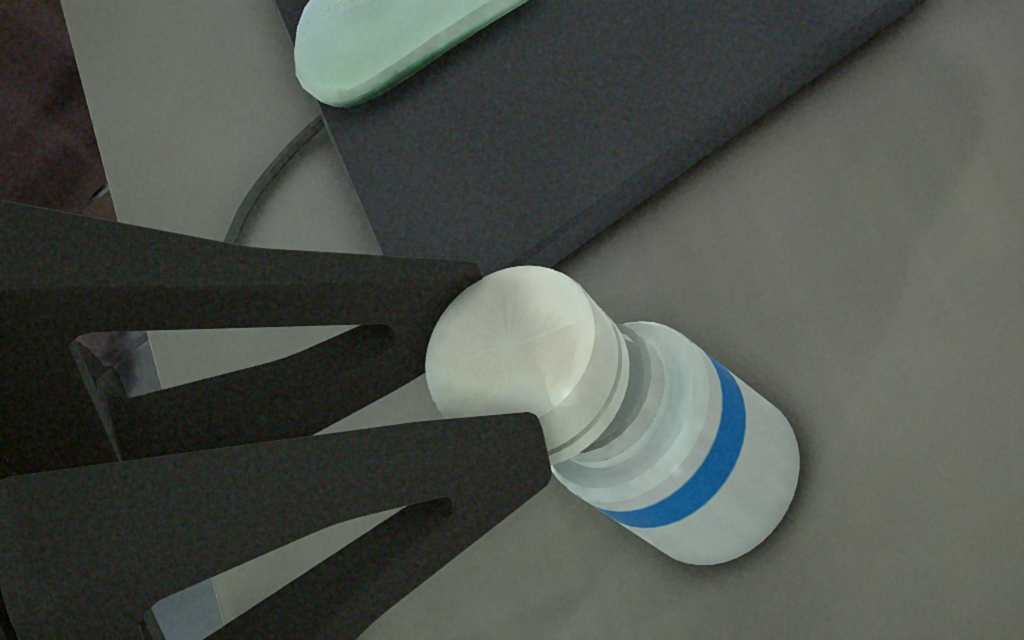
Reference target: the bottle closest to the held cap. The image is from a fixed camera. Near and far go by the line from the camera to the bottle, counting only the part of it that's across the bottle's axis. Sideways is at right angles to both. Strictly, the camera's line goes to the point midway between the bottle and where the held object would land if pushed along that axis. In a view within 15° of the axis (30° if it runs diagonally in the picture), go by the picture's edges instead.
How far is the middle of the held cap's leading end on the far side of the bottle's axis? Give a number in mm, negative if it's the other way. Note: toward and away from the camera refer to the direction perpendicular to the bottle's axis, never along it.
0.5
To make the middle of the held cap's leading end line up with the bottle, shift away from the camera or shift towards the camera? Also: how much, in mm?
Towards, 0.5 mm
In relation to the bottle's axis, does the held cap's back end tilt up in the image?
Yes
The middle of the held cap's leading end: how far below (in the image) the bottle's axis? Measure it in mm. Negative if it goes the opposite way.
3.8
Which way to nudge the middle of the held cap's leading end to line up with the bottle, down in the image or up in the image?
Up
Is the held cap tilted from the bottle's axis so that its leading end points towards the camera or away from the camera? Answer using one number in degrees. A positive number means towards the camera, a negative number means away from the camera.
-7
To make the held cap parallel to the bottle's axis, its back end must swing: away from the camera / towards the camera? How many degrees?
Away, 7°
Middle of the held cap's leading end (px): (541, 383)
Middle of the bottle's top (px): (590, 386)
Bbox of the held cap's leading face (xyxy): [456, 300, 629, 469]
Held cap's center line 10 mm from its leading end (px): (514, 352)
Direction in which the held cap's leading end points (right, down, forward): [0.40, 0.45, 0.80]
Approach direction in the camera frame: [0.55, 0.41, 0.73]
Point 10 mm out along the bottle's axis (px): (553, 359)
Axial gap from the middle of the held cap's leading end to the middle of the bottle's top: 8.6 mm
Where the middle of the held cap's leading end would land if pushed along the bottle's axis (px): (573, 406)
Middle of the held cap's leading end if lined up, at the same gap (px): (559, 363)
